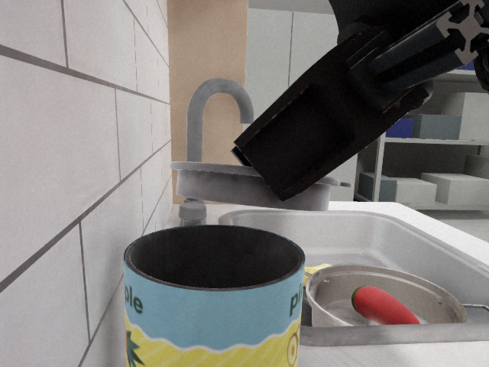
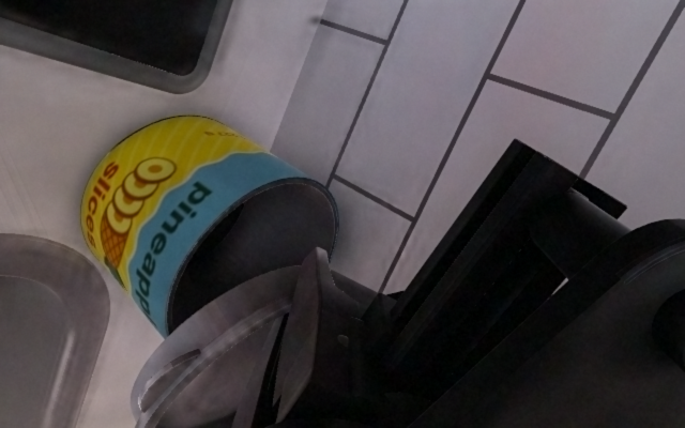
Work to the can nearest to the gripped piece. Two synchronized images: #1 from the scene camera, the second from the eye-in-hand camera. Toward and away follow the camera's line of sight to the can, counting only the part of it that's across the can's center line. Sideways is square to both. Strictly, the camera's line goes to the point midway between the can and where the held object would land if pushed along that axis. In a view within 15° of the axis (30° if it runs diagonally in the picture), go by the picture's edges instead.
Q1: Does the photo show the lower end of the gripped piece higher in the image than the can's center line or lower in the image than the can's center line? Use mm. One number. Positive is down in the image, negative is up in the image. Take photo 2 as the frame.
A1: 17.8

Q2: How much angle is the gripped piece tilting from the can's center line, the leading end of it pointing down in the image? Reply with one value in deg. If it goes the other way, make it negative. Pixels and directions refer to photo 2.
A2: -11

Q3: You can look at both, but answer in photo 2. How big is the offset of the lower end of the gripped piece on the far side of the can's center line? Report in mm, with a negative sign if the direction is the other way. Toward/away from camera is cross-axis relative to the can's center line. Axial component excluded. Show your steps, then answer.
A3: Photo 2: leading end at (248, 349), can at (265, 274)
Photo 1: leading end at (251, 202), can at (216, 249)
Let g be the gap along the axis, d the offset away from photo 2's camera, and s the offset downward in photo 2
s ≈ 17.8 mm
In photo 2 it looks 9.4 mm out along the axis: 0.83 g + 0.55 d - 0.04 s = 9.4
In photo 1 it looks 13.4 mm across the axis (right is positive): -0.84 d + 0.54 s = 13.4
Solving: g = 15.2 mm, d = -4.5 mm
Final answer: -4.5
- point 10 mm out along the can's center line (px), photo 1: (217, 223)
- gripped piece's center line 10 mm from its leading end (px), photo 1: (254, 176)
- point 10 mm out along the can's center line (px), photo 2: (287, 293)
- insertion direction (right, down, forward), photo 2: [-0.73, -0.46, 0.50]
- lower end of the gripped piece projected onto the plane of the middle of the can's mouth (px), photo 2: (215, 315)
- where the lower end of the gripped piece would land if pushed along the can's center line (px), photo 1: (250, 239)
